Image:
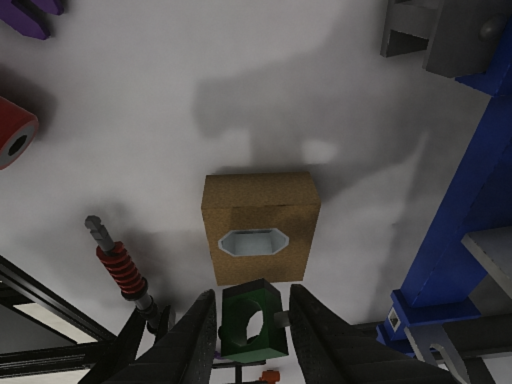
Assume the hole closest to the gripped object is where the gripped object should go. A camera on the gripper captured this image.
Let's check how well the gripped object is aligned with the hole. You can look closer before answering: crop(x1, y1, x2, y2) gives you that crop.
crop(170, 200, 350, 380)
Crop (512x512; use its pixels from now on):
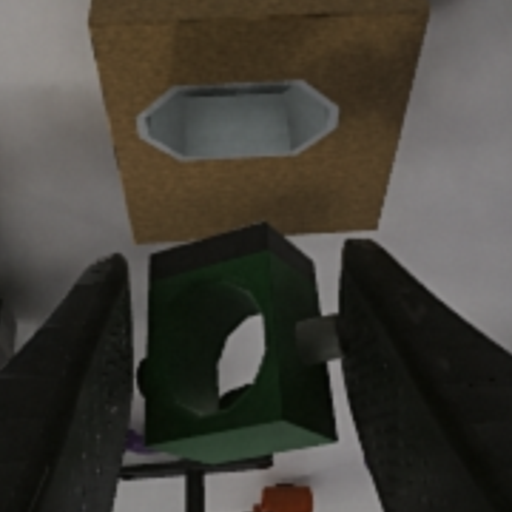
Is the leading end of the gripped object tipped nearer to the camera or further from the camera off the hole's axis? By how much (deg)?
nearer, 5°
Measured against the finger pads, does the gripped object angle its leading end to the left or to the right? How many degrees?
0°
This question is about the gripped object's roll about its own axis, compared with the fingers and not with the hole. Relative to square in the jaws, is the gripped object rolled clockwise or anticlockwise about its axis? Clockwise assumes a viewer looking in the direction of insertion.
anticlockwise
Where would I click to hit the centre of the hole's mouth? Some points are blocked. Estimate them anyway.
[238, 122]
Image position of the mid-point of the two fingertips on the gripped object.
[235, 297]
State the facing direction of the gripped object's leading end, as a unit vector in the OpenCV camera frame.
[-0.07, -0.72, 0.69]
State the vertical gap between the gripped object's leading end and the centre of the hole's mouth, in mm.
28.3 mm
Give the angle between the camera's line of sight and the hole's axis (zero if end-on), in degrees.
53°
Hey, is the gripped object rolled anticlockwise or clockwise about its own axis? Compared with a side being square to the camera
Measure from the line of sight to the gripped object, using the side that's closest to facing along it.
anticlockwise
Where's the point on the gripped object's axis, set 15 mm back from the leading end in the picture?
[238, 351]
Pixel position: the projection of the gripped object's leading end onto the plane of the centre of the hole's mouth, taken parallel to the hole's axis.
[227, 123]
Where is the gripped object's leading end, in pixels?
[233, 256]
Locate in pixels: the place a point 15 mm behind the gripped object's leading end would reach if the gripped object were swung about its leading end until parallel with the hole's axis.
[238, 348]
